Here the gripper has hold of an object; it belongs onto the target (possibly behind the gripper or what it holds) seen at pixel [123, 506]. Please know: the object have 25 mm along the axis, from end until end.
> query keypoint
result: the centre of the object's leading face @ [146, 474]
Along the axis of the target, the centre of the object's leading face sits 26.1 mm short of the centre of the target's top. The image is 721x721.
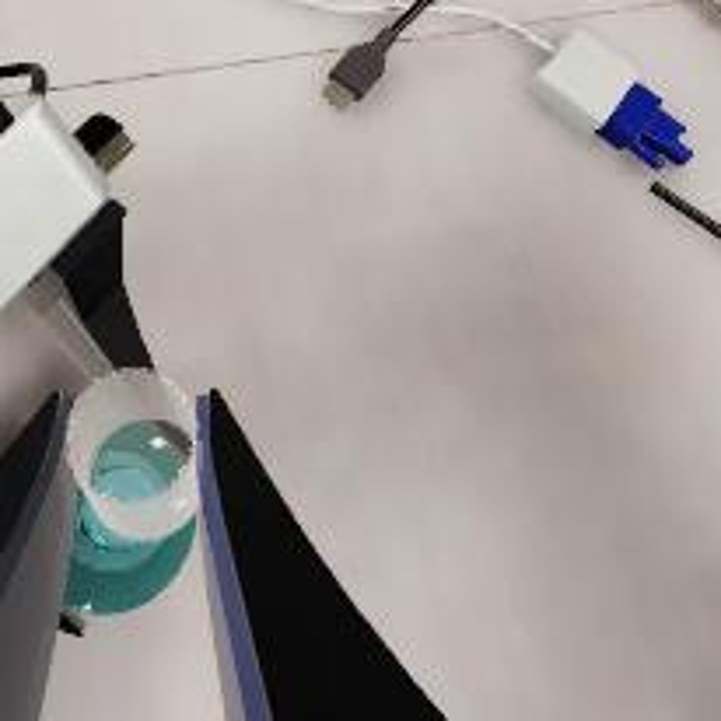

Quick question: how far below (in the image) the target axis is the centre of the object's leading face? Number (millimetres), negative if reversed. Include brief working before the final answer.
Leading end at [146, 474], target at [123, 506]
Gap along the axis ≈ 26.1 mm
Pushed straight on, it lands at [134, 482]
Its miss has a component of 23.7 px toward the top of the picture
Scale that way ≈ 5.36 px/mm
Offset = 23.7 / 5.36 = 4.4 mm
Answer: -4.4
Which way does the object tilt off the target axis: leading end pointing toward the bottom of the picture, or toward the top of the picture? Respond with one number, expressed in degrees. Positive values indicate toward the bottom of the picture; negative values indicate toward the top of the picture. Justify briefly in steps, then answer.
Leading end at [146, 474]
20 mm back along its center line: [134, 441]
If it were straight, that would be at [159, 466]
The difference has a component of 24.8 px toward the top of the picture
At about 7.23 px/mm, that's 24.8 / 7.23 = 3.4 mm
Its back end leans asin(3.4 / 20) = 10° that way, so its leading end points toward the bottom of the picture
Answer: 10
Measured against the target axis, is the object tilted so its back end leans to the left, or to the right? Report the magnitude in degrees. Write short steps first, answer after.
Leading end at [146, 474]
20 mm back along its center line: [134, 441]
If it were straight, that would be at [159, 466]
The difference has a component of 25.4 px to the left
At about 6.76 px/mm, that's 25.4 / 6.76 = 3.8 mm
Its back end leans asin(3.8 / 20) = 11° that way, so its leading end points to the right
Answer: 11° left
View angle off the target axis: 4°
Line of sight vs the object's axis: 14°
